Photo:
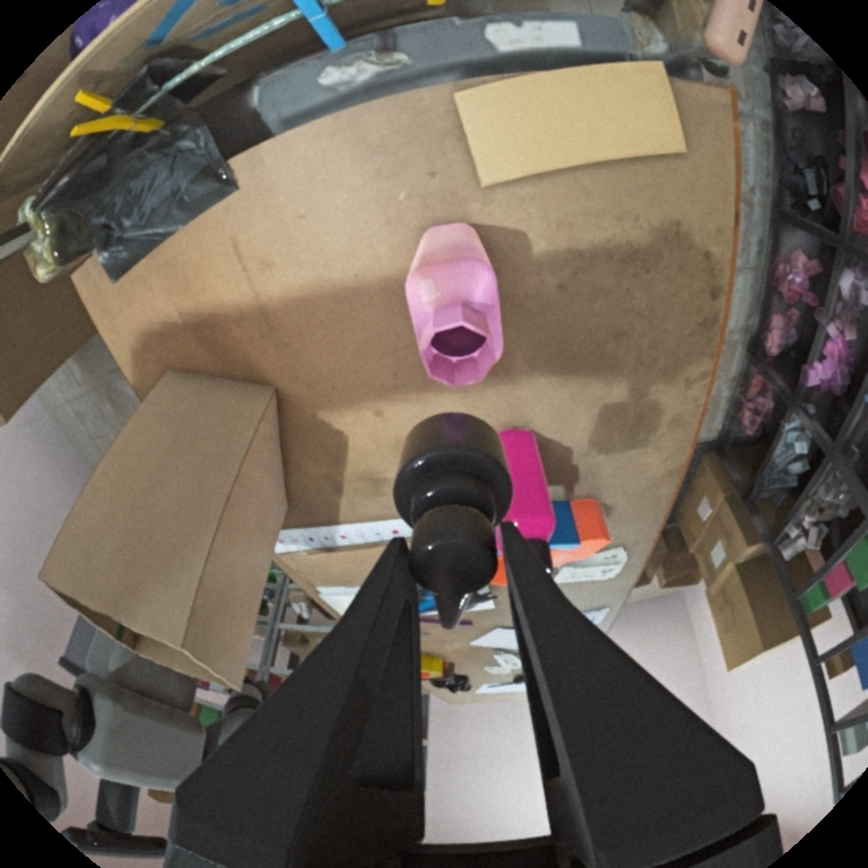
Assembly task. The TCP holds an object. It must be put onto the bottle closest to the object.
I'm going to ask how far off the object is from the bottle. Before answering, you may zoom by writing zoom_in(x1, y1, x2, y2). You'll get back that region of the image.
zoom_in(250, 320, 700, 770)
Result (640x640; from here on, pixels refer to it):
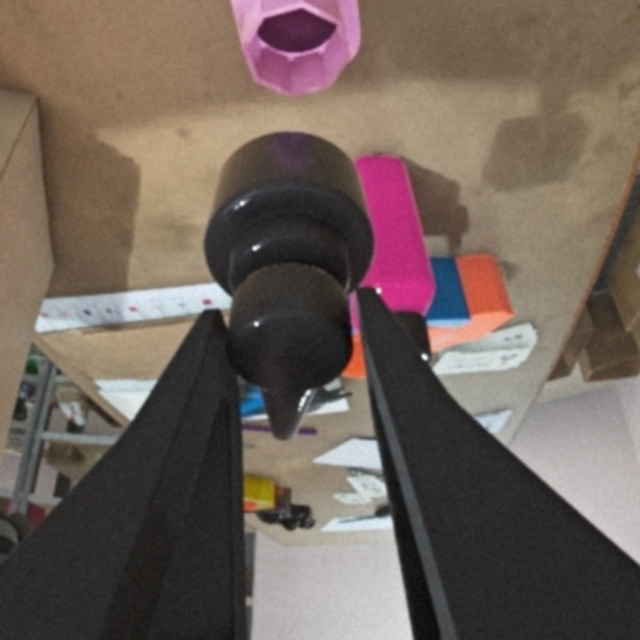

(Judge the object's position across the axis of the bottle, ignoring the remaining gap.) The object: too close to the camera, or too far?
Too far

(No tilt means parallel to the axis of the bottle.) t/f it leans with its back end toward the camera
true

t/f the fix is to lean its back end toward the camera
false

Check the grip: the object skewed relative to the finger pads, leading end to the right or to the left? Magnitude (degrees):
2 degrees right

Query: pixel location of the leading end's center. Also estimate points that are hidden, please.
[288, 199]

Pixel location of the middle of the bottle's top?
[296, 52]

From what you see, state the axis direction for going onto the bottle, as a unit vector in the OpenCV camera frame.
[0.03, -0.67, 0.74]

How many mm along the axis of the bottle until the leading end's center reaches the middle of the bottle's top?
37.0 mm

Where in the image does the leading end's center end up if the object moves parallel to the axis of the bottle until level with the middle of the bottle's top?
[287, 106]
